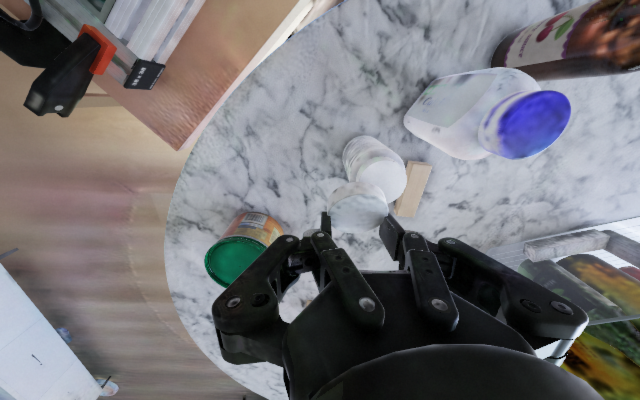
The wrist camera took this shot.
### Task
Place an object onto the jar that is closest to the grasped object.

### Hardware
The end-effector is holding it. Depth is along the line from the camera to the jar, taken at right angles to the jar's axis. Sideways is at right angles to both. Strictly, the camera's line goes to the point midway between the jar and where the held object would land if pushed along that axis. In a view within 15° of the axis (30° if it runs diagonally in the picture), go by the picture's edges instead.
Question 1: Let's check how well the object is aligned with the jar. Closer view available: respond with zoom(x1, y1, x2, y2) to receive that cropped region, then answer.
zoom(270, 110, 440, 280)
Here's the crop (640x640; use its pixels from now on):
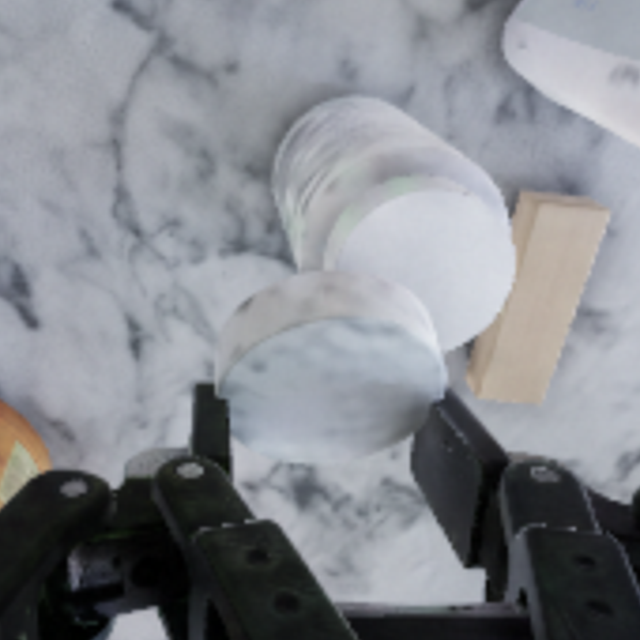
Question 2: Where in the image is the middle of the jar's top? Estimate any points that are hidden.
[423, 277]
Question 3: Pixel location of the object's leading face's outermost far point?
[363, 411]
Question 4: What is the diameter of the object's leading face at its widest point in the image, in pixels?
219 px
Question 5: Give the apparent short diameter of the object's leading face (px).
147 px
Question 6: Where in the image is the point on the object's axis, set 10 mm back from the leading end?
[328, 385]
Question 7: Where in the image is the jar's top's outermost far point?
[456, 348]
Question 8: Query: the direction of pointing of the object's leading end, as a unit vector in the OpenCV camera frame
[0.00, -0.70, 0.72]
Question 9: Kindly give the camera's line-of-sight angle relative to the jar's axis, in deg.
27°
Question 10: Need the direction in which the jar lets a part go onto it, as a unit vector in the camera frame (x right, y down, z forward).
[0.01, -0.44, 0.90]
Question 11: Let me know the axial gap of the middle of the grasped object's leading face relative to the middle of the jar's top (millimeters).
13.8 mm
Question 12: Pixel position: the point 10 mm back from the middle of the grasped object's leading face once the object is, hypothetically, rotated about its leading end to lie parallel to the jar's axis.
[329, 373]
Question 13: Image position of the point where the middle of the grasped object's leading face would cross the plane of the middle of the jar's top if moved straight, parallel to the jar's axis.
[313, 324]
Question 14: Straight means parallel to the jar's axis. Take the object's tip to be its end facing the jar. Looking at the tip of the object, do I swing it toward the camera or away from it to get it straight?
Away
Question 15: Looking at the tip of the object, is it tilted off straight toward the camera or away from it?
Toward
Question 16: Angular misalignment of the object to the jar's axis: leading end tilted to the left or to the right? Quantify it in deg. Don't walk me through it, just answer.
right, 9°
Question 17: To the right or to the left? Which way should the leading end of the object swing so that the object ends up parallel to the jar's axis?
left
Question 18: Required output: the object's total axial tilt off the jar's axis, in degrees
18°
